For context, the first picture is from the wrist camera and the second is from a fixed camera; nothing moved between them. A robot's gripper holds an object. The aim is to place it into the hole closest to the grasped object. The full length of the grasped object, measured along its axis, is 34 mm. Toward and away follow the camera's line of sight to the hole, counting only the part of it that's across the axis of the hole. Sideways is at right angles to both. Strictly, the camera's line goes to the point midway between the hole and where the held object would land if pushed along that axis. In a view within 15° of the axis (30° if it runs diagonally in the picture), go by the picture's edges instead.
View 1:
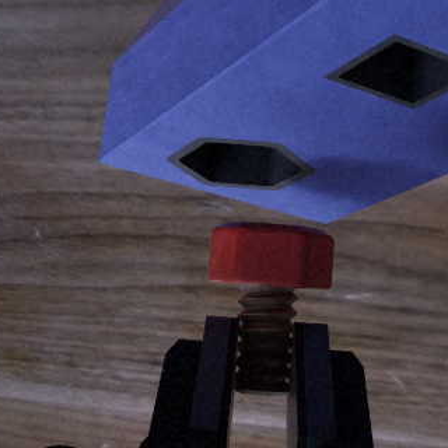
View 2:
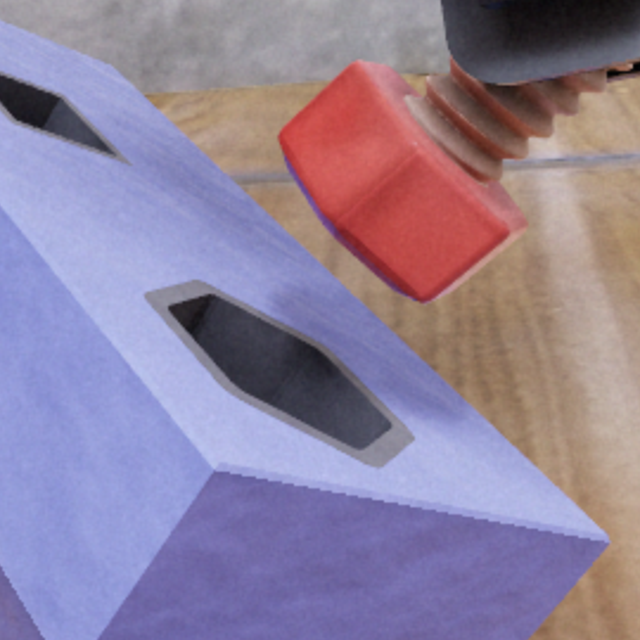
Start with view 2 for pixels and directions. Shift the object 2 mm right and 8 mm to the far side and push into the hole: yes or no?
No. That move goes the wrong way. Swing the object's back end 14° left and 2° to the far side, pivoting on its leading end. Move the object 2 mm right and 8 mm to the near side. Then push it straight in.
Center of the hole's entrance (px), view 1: (240, 165)
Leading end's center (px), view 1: (273, 226)
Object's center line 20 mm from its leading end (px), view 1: (266, 324)
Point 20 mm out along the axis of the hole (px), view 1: (232, 255)
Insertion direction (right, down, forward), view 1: [0.07, -0.92, 0.38]
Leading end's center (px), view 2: (353, 224)
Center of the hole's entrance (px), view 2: (281, 367)
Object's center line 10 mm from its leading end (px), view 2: (430, 157)
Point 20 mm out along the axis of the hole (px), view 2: (397, 199)
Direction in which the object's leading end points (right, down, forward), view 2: [-0.65, 0.62, 0.45]
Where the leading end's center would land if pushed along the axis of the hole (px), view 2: (277, 336)
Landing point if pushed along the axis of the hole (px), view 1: (278, 162)
